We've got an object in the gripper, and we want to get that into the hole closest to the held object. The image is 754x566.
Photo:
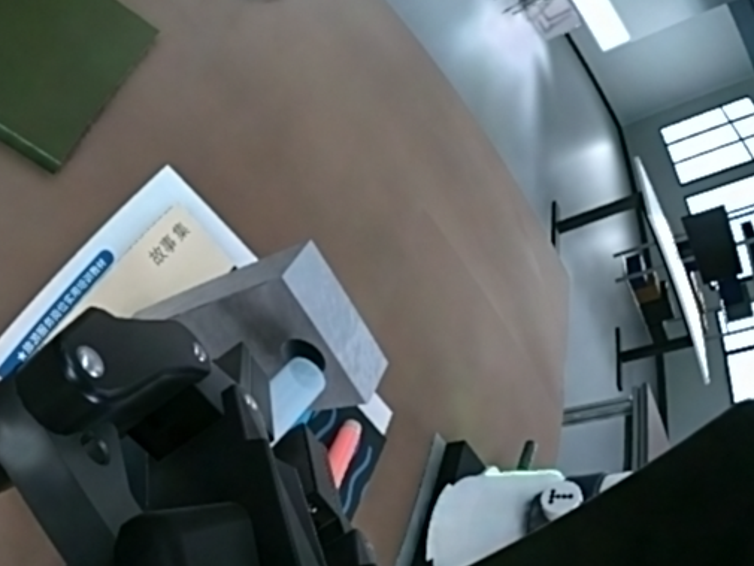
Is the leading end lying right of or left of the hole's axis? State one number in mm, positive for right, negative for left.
4.4
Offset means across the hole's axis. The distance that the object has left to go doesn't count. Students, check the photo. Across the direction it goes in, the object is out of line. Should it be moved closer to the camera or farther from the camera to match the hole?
Closer
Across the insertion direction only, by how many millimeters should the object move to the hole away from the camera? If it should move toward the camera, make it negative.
-4.6 mm
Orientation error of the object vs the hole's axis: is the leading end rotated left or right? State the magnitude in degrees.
right, 9°
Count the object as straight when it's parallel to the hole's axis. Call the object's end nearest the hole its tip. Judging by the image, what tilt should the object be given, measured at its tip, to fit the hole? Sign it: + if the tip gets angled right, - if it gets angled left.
-9°
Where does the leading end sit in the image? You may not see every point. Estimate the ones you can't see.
[306, 375]
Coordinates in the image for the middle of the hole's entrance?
[303, 358]
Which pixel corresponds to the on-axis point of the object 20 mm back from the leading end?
[274, 409]
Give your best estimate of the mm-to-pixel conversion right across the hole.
2.8
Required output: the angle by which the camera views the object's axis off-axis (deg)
54°
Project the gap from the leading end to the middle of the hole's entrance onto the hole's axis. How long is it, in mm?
2.0 mm
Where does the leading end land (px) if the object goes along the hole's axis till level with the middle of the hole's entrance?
[309, 371]
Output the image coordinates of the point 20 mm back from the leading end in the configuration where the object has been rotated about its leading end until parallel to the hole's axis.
[282, 414]
